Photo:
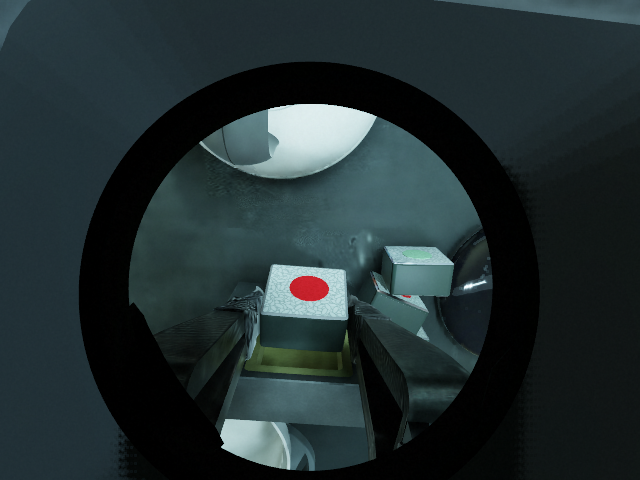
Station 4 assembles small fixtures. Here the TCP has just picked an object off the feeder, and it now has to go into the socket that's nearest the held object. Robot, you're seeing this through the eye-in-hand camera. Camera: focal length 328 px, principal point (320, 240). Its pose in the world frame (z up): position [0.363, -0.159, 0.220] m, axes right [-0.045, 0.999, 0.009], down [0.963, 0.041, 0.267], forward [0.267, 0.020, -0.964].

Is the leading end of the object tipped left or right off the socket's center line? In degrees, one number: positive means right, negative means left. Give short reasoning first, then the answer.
Leading end at (303, 323)
20 mm back along its center line: (307, 291)
If it were straight, that would be at (306, 285)
The difference has a component of 0.6 px right
At about 2.11 px/mm, that's 0.6 / 2.11 = 0.3 mm
Its rear end leans asin(0.3 / 20) = 1° that way, so its leading end points left
So: -1
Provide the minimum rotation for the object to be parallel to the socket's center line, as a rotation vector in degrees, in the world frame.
[-1, -14, 1]
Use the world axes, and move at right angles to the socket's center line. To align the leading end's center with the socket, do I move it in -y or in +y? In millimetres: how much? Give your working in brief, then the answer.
Move right ≈ -0.1 mm, along [0.04, 1.00, 0.00]
Move away from the camera ≈ 1.7 mm, along [0.00, 0.00, -1.00]
y: -0.1 × 1.0 + 1.7 × 0.0 = -0.1 mm
So: -y, 0.1 mm
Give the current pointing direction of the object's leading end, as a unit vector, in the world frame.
[0.97, -0.06, -0.24]
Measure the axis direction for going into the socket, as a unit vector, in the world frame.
[1.00, -0.04, 0.00]
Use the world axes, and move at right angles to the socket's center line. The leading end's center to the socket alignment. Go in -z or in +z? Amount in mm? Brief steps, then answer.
Move right ≈ -0.1 mm, along [0.04, 1.00, 0.00]
Move away from the camera ≈ 1.7 mm, along [0.00, 0.00, -1.00]
z: -0.1 × 0.0 + 1.7 × -1.0 = -1.7 mm
So: -z, 1.7 mm
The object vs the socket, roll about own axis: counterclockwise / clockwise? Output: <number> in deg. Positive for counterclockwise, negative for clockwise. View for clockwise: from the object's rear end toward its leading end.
0
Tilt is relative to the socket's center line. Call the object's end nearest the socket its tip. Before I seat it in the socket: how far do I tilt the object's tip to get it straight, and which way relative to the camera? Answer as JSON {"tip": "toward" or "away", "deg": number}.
{"tip": "toward", "deg": 14}
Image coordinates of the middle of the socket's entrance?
(301, 343)
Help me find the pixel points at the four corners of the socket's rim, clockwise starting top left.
(267, 321), (338, 326), (344, 370), (255, 364)
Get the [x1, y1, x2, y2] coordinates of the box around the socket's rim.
[255, 321, 344, 370]
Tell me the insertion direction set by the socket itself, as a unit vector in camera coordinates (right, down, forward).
[-0.09, 0.96, 0.27]
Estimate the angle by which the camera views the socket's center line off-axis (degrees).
57°
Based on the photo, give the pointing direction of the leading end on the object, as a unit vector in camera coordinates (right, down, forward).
[-0.10, 0.87, 0.48]
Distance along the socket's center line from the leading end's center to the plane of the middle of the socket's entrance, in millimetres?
12.7 mm
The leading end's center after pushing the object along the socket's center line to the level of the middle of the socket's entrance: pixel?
(301, 345)
